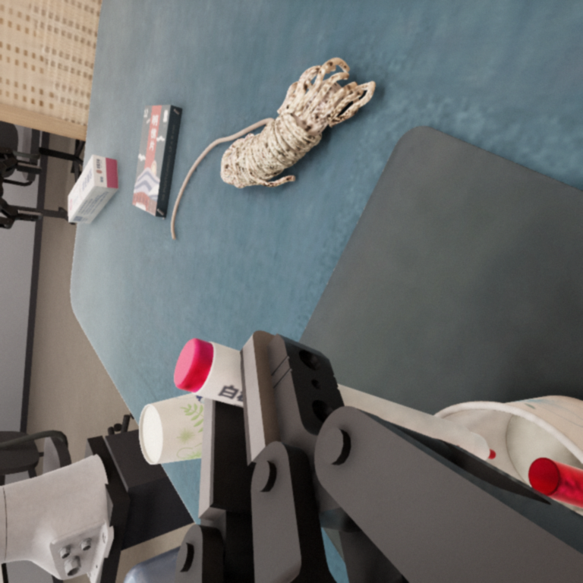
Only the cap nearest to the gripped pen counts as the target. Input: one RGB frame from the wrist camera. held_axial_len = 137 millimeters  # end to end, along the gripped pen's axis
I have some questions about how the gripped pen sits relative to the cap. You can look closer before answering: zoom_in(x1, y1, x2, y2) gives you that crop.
zoom_in(383, 383, 583, 583)
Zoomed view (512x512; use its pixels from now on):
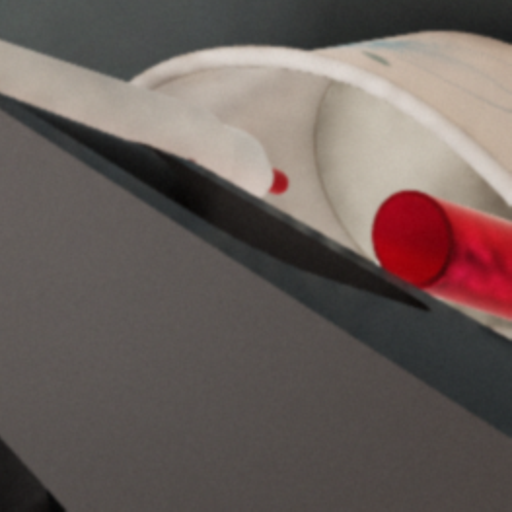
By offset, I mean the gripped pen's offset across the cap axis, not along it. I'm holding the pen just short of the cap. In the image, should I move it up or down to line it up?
down
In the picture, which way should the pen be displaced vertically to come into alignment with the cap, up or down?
Down
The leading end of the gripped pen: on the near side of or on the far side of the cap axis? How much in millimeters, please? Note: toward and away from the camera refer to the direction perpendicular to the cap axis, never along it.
1.7 mm to the near side
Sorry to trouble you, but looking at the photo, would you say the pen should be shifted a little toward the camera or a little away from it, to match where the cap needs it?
away
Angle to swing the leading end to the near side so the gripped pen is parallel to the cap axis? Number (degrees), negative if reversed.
+15.4
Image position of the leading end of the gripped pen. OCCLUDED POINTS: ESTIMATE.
(280, 182)
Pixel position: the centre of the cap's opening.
(410, 238)
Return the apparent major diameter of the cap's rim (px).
88
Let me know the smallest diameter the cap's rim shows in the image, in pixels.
71
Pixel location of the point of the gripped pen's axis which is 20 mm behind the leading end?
(205, 160)
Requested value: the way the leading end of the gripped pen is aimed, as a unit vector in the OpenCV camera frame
[0.80, 0.36, 0.47]
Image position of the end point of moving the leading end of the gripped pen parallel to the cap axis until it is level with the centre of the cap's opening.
(421, 229)
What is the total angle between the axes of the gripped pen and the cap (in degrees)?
15.4
